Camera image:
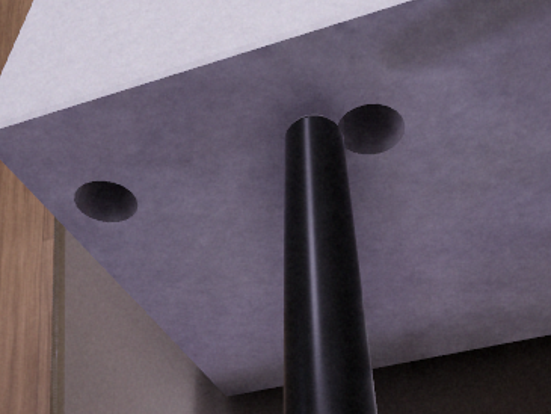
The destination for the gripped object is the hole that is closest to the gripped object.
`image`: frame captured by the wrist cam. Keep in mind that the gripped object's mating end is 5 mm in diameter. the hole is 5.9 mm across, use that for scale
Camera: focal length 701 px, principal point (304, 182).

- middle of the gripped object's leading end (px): (313, 132)
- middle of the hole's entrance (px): (370, 130)
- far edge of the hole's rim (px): (371, 154)
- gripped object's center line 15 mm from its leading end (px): (322, 283)
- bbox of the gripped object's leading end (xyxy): [283, 108, 342, 154]
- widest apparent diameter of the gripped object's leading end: 59 px
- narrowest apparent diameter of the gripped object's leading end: 46 px
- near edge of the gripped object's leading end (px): (310, 108)
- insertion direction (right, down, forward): [-0.02, -0.73, 0.69]
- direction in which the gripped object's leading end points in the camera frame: [-0.03, -0.68, 0.74]
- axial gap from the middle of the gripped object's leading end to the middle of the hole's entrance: 4.4 mm
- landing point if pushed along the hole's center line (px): (311, 95)
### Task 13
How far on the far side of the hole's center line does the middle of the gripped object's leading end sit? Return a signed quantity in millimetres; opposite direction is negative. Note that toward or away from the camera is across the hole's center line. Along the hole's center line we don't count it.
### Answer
-4.4
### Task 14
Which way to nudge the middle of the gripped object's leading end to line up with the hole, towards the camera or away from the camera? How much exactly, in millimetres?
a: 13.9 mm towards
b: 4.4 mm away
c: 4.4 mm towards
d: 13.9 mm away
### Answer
b
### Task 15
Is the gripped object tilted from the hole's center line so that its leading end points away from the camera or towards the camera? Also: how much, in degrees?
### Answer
4° away
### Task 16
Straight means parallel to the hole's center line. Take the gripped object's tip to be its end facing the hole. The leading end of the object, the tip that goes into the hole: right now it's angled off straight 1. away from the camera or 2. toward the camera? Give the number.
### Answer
1
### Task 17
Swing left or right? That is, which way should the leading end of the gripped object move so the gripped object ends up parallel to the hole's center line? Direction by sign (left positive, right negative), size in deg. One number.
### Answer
-1
